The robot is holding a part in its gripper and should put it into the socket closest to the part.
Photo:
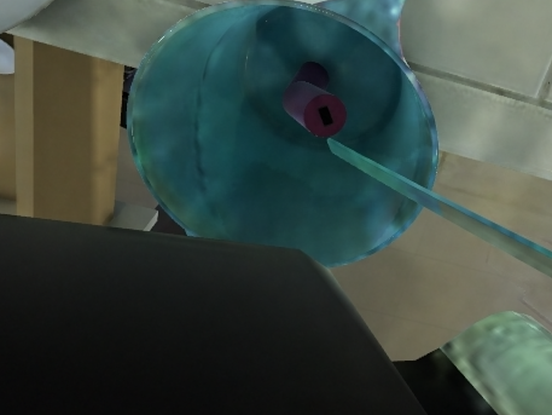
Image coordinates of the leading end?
(330, 144)
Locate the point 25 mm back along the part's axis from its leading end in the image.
(364, 162)
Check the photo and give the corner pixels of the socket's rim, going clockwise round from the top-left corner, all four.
(318, 109), (326, 105), (333, 122), (324, 126)
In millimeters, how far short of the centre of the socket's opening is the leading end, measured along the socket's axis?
7.8 mm
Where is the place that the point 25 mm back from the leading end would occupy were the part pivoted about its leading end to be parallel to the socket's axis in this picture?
(355, 165)
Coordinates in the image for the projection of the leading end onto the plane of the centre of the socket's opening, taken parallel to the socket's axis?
(324, 139)
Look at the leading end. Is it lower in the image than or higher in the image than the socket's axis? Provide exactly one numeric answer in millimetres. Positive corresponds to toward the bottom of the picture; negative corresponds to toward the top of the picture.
7.6
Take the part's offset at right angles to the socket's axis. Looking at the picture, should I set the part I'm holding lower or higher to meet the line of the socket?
higher
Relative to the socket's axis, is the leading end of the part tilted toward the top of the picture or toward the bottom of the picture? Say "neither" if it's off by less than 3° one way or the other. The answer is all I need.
neither
